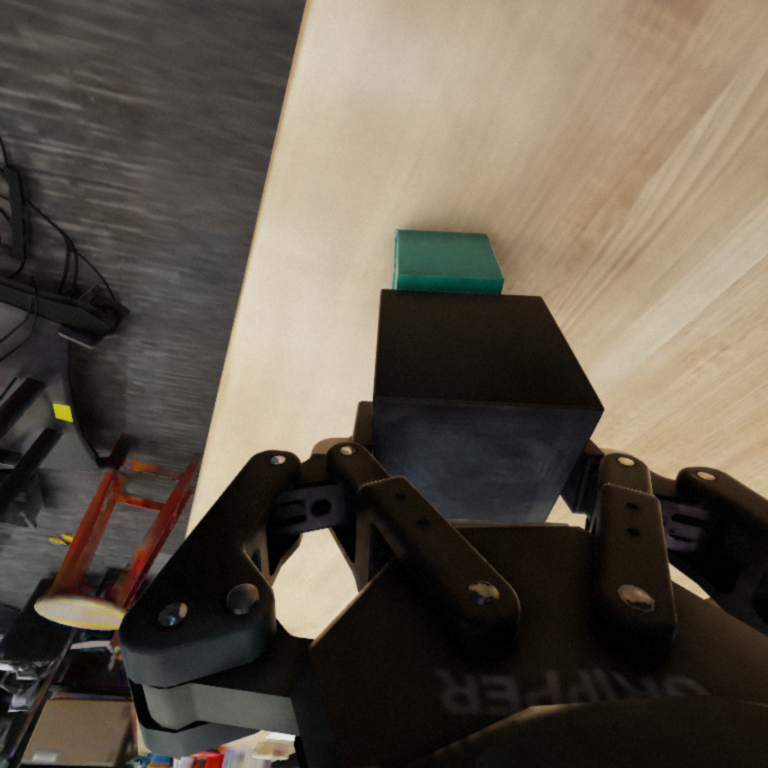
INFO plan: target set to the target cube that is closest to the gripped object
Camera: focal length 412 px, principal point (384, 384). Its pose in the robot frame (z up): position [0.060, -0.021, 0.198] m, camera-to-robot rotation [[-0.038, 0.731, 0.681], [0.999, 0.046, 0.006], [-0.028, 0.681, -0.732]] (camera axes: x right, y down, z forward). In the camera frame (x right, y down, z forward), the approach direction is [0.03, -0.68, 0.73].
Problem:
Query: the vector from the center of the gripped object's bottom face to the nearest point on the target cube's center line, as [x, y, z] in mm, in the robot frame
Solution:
[-14.5, -4.1, 0.0]
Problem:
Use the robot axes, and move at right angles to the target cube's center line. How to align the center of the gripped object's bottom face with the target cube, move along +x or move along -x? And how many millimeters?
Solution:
-x, 14 mm
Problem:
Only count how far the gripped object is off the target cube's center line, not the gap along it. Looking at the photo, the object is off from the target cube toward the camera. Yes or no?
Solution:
No
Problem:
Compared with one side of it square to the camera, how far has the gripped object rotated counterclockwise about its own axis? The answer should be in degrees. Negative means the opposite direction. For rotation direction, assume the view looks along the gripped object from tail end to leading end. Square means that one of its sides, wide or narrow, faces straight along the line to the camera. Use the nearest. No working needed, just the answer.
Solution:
-15
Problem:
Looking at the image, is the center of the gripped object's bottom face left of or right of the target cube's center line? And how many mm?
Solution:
0 mm
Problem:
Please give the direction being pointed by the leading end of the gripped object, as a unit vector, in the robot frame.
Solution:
[0.05, 0.00, -1.00]
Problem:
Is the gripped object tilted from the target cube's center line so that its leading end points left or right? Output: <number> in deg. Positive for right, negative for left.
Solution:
-1
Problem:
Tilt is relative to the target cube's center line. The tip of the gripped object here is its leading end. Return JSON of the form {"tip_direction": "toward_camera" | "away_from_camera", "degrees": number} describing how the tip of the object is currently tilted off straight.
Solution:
{"tip_direction": "away_from_camera", "degrees": 3}
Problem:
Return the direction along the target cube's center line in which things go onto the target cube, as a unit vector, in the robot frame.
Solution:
[0.00, 0.00, -1.00]
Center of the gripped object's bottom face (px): (449, 357)
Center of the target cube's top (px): (443, 323)
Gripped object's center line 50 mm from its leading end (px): (462, 438)
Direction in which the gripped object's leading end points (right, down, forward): [0.03, -0.64, 0.77]
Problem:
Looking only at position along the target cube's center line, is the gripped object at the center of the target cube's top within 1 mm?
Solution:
No
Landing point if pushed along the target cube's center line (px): (448, 349)
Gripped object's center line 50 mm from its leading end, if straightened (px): (461, 443)
